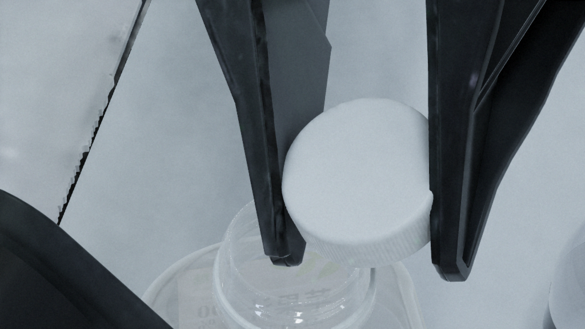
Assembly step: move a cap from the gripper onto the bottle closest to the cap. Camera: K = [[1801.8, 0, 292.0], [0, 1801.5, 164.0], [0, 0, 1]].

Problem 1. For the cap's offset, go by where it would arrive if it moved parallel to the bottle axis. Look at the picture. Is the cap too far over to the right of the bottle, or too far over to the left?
right
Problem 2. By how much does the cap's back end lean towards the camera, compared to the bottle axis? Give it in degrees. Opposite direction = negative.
9.4
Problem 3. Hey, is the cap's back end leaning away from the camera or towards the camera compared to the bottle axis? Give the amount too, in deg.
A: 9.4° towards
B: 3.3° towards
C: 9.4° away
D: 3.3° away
A
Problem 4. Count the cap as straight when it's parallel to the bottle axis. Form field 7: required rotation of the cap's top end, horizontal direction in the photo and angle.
Right, 17.2°
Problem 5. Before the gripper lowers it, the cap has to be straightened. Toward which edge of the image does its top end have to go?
Right
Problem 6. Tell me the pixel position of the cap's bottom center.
(373, 193)
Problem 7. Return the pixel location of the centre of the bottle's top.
(295, 244)
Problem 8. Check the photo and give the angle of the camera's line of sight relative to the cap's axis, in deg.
32.0
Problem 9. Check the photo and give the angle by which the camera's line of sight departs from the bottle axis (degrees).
35.9
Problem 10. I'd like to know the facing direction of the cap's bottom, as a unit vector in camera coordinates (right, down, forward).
[0.29, 0.48, 0.83]
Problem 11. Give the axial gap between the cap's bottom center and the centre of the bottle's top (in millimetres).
21
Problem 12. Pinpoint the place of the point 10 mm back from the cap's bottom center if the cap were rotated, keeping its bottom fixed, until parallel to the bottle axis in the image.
(376, 166)
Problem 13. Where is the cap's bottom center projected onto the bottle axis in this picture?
(297, 191)
